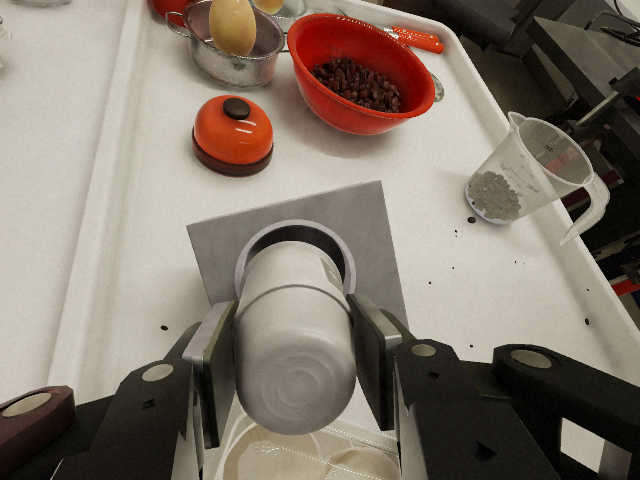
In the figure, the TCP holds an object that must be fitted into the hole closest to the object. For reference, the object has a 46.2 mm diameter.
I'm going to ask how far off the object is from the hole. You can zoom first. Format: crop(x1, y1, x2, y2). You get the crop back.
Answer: crop(160, 190, 450, 480)
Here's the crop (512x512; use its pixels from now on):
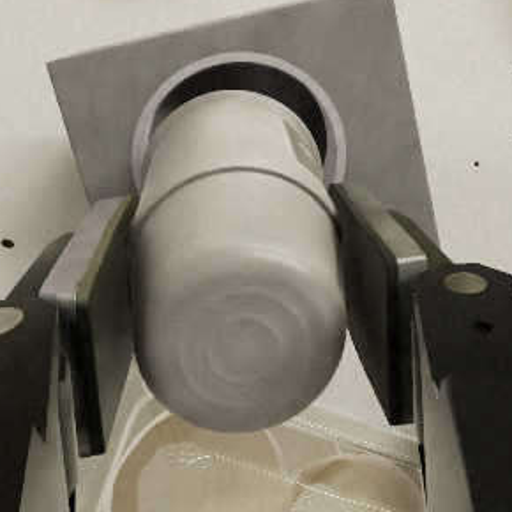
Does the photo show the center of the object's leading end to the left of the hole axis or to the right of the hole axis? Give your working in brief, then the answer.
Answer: Leading end at (232,176), hole at (241,158)
Gap along the axis ≈ 0.9 mm
Pushed straight in, it lands at (232,175)
Its miss has a component of 10.5 px to the left
Scale that way ≈ 3.86 px/mm
Offset = 10.5 / 3.86 = 2.7 mm
So: left
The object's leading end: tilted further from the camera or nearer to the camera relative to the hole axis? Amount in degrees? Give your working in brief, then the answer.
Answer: If it were straight, the object would be seen about 18° from end-on
It's seen about 18° from end-on
Its tail end leans 18 - 18 = 0°
So: 0 degrees
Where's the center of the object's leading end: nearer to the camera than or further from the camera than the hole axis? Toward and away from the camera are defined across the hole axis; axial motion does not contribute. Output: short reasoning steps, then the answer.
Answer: Leading end at (232,176), hole at (241,158)
Gap along the axis ≈ 0.9 mm
Pushed straight in, it lands at (232,175)
Its miss has a component of 15.9 px further from the camera
Scale that way ≈ 3.71 px/mm
Offset = 15.9 / 3.71 = 4.3 mm
So: further
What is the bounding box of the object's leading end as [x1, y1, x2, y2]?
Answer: [142, 89, 320, 259]
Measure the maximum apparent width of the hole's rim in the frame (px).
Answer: 196 px
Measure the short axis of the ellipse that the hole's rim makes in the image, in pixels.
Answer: 187 px
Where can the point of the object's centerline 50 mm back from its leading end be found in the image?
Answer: (238,271)
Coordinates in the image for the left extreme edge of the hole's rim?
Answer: (142,170)
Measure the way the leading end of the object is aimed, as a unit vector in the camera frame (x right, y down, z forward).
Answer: [-0.11, -0.16, 0.98]
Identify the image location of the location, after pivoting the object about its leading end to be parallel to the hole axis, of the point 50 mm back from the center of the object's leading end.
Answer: (239,269)
